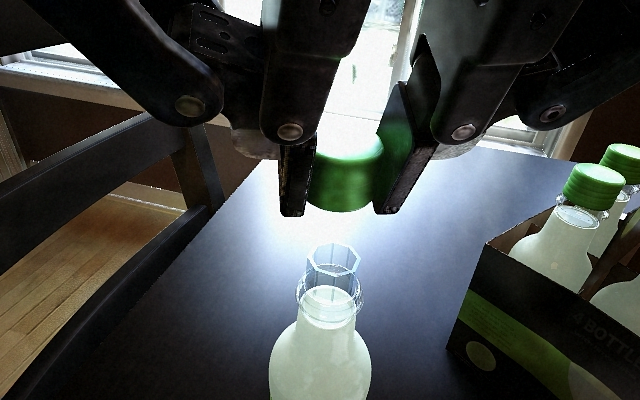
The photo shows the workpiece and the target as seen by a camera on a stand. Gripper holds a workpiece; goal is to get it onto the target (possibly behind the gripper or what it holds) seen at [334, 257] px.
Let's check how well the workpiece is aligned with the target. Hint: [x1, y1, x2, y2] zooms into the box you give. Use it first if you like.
[190, 110, 430, 350]
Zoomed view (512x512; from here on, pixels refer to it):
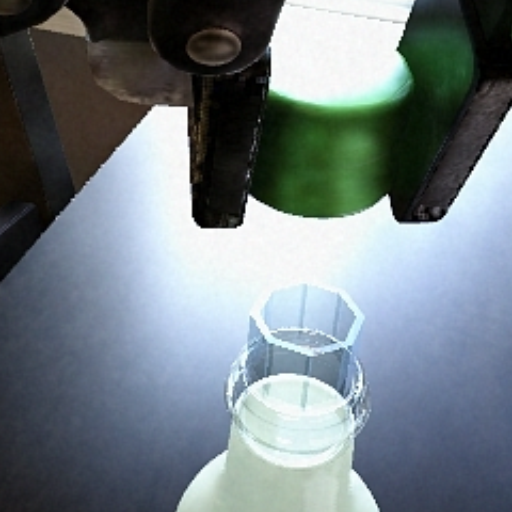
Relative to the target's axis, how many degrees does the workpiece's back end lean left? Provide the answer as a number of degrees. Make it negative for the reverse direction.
-1
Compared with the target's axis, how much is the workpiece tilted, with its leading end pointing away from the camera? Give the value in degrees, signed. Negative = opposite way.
5
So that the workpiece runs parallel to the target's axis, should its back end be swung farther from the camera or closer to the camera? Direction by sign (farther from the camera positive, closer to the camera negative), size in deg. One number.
5
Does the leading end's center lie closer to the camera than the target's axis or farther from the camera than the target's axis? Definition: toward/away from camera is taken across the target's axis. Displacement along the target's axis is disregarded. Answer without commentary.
Closer
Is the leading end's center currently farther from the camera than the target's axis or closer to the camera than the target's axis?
Closer
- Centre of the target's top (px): (307, 315)
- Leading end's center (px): (311, 166)
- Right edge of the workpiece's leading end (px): (396, 177)
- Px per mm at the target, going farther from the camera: 3.8
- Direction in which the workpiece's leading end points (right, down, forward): [-0.09, 0.77, 0.63]
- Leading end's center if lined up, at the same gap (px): (328, 151)
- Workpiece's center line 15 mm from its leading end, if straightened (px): (322, 75)
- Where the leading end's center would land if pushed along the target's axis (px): (292, 332)
